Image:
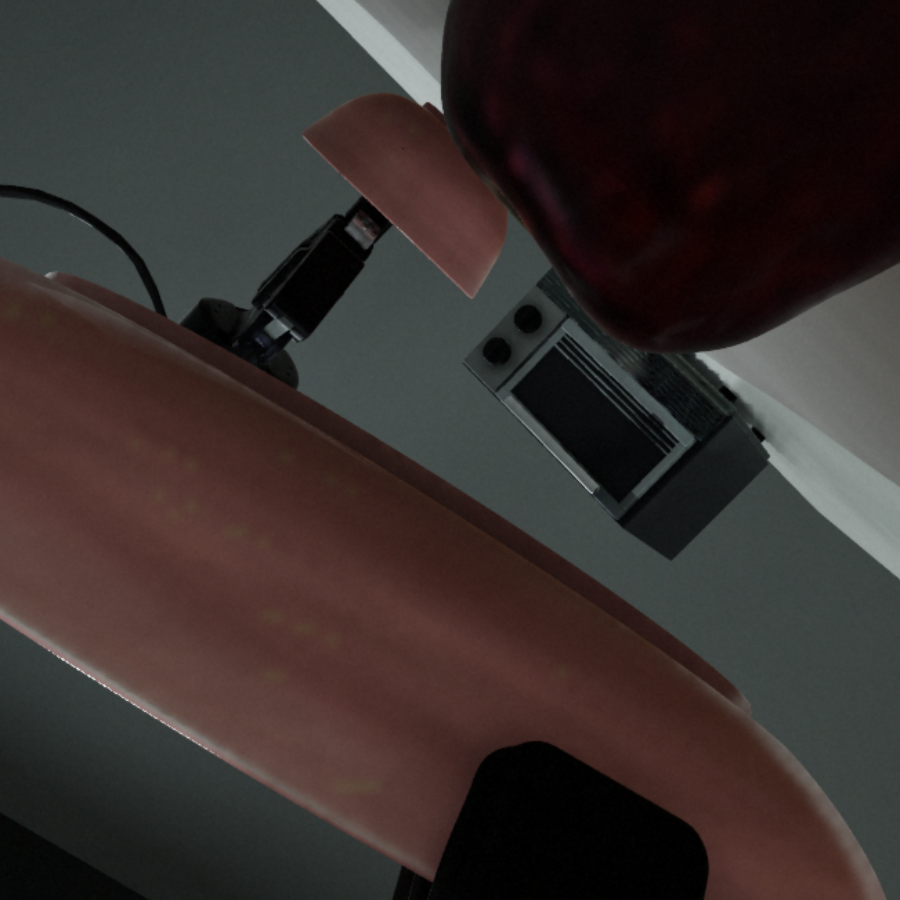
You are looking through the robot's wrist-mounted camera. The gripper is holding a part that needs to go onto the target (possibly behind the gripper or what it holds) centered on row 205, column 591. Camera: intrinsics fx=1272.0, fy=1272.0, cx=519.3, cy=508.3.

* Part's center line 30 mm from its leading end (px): (300, 671)
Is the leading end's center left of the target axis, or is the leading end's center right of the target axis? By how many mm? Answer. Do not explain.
Right, 10.3 mm
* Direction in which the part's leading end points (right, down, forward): [0.52, -0.84, 0.12]
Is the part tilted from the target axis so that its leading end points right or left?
Left
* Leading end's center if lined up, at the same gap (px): (338, 473)
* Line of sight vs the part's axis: 85°
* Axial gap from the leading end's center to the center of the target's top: 50.8 mm
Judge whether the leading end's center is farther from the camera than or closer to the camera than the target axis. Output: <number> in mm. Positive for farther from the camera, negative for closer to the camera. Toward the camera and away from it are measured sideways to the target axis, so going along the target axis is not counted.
+18.5
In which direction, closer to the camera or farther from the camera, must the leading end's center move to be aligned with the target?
Closer
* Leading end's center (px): (404, 504)
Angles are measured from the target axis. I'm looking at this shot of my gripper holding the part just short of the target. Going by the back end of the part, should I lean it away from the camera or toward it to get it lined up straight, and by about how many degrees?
Away from the camera, 15°
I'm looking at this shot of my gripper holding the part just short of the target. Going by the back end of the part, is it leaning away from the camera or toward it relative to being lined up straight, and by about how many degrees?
Toward the camera, 15°
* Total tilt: 18°
